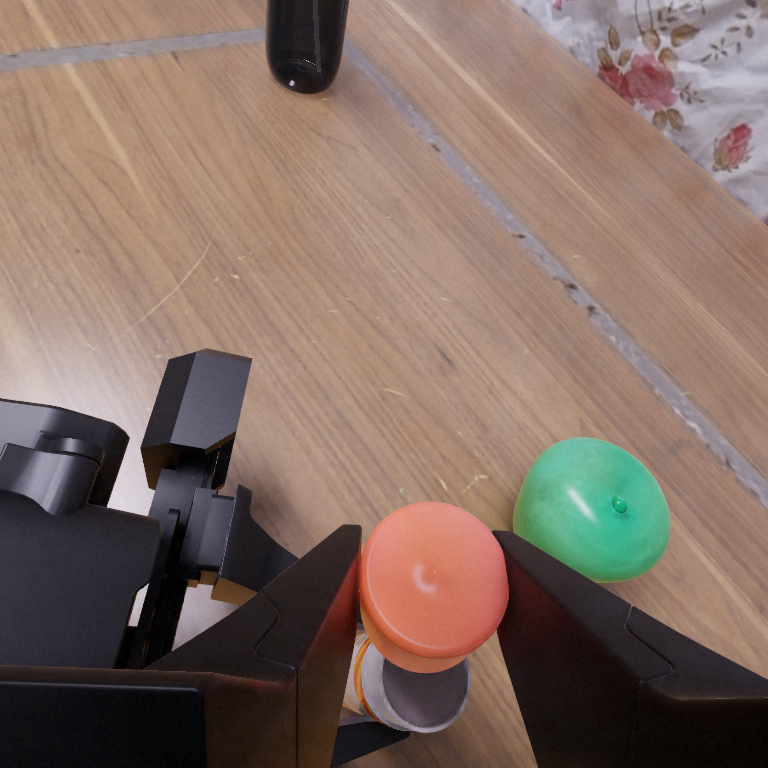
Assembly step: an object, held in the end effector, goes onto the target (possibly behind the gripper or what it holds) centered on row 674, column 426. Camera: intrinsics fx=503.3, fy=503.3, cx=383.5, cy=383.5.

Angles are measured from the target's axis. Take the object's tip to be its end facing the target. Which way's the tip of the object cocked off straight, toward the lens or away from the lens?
Away

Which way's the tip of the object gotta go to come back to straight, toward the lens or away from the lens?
Toward

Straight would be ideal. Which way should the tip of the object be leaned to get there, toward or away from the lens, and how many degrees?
Toward the lens, 11°

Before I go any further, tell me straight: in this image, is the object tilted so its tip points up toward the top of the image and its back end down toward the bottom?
No

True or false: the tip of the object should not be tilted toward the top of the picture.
False

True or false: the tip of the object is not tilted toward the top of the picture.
True

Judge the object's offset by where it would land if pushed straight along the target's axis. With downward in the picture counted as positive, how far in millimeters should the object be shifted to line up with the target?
+15.3 mm

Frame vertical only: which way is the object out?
Toward the top

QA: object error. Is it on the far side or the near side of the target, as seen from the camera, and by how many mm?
Near side, 6.9 mm

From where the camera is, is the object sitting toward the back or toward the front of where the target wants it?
front

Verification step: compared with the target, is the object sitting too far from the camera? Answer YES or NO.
NO
